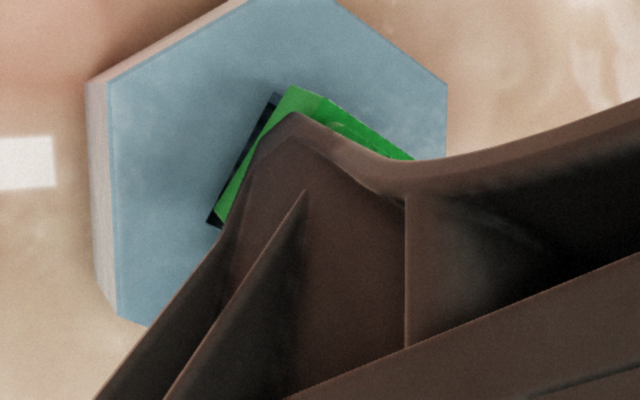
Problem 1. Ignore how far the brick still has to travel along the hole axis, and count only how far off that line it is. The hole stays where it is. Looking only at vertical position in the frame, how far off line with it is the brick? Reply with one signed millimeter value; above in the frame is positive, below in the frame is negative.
+2.5 mm
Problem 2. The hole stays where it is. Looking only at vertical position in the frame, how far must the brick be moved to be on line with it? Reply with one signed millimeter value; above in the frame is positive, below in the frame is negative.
-2.5 mm
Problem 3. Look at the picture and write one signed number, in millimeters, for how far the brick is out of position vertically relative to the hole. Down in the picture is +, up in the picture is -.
-2.5 mm
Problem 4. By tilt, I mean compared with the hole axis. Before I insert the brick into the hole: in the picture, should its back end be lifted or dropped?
Lifted
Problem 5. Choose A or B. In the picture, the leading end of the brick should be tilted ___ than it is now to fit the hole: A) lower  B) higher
A
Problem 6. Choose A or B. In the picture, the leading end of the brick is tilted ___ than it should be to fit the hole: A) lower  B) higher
B
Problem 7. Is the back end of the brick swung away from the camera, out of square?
No
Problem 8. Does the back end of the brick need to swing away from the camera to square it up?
Yes
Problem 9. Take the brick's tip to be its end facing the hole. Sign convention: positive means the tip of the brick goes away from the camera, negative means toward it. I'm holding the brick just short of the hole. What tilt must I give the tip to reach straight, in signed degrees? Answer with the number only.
-2
